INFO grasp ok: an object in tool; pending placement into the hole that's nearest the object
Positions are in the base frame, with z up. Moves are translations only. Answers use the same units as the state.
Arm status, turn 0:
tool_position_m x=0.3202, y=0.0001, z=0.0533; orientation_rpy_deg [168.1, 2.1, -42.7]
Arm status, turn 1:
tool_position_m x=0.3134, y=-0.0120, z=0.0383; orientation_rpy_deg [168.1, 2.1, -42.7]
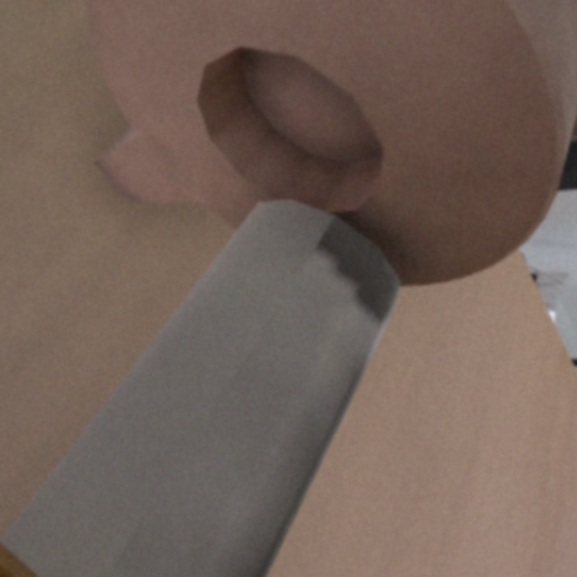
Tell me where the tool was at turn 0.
x=0.3202, y=0.0001, z=0.0533
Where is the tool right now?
x=0.3134, y=-0.0120, z=0.0383
